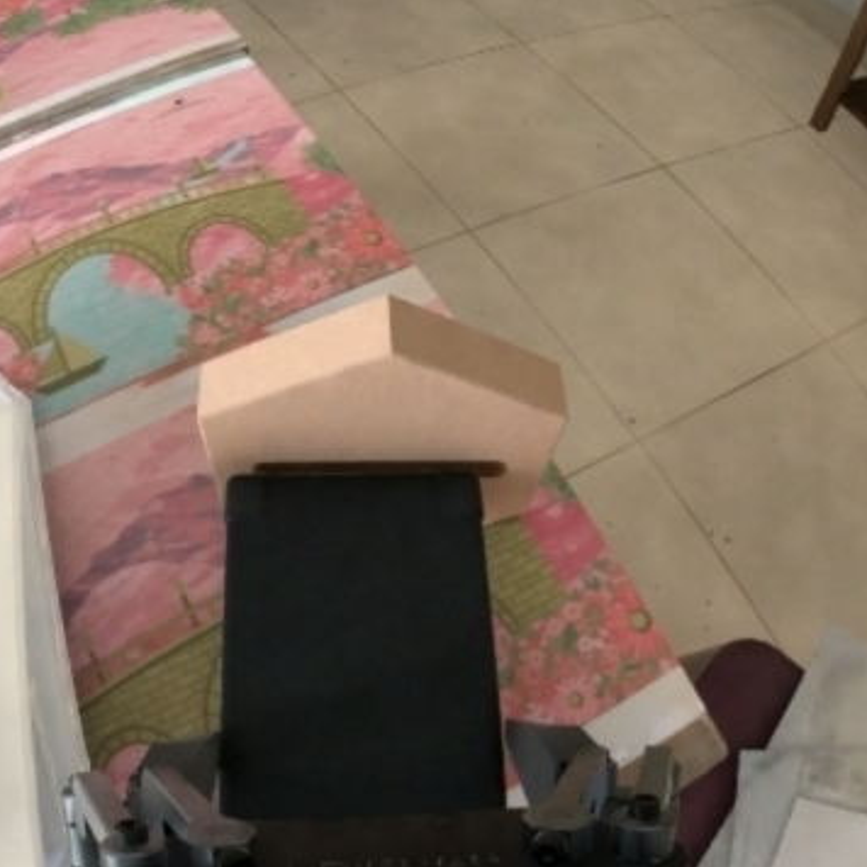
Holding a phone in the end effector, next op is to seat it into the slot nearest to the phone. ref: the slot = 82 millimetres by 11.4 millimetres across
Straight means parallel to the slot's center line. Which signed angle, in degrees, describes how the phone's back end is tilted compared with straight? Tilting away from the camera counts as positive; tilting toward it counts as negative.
-2°
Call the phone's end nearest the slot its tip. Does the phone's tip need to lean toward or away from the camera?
It needs to lean toward the camera.
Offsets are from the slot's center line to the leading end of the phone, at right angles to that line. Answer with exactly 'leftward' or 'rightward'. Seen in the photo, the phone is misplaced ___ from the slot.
leftward
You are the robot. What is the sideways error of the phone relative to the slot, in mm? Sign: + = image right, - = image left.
-9 mm
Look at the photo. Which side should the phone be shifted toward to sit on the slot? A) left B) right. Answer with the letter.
B
